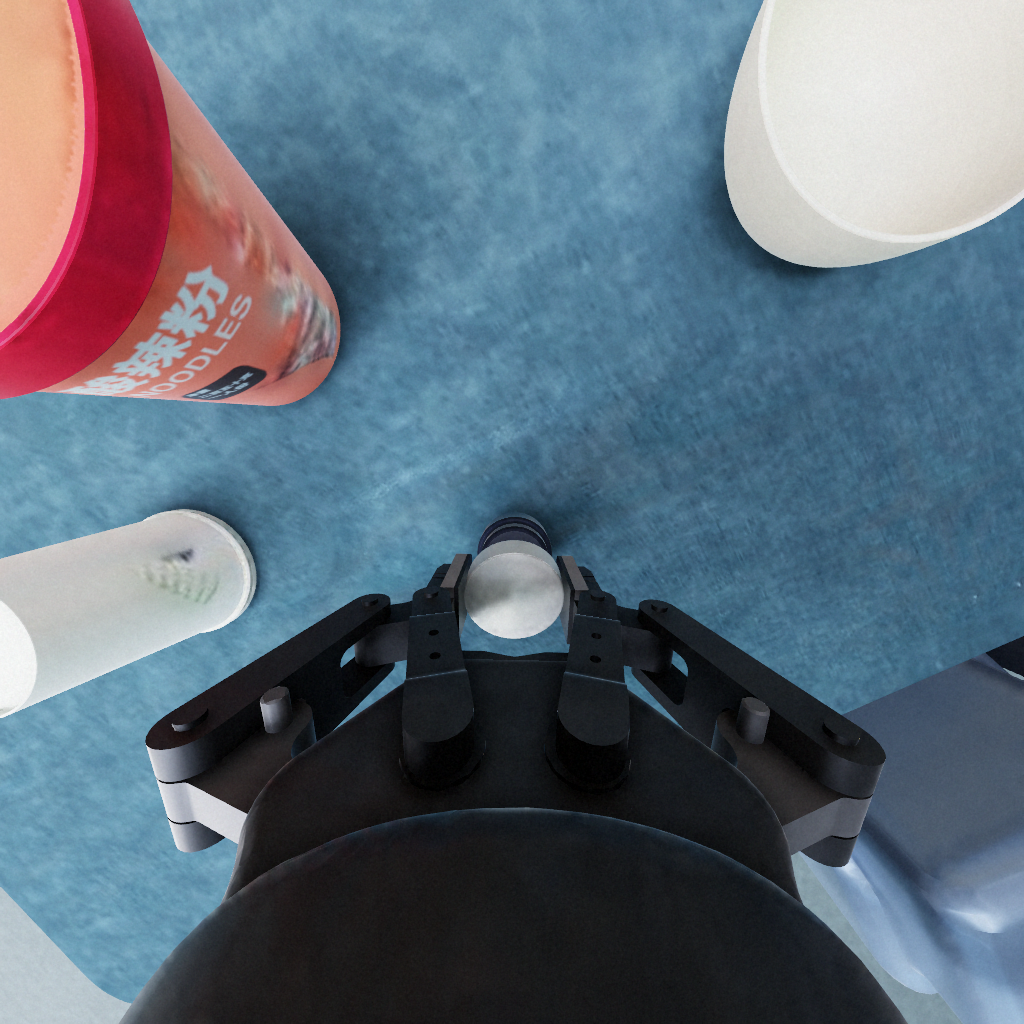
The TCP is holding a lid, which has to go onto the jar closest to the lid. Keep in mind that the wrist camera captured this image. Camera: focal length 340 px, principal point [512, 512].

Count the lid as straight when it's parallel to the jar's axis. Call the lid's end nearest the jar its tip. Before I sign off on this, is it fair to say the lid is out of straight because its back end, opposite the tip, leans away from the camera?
Yes
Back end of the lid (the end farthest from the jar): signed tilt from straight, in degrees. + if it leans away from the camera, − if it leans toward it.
11°
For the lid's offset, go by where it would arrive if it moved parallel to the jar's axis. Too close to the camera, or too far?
Too far.
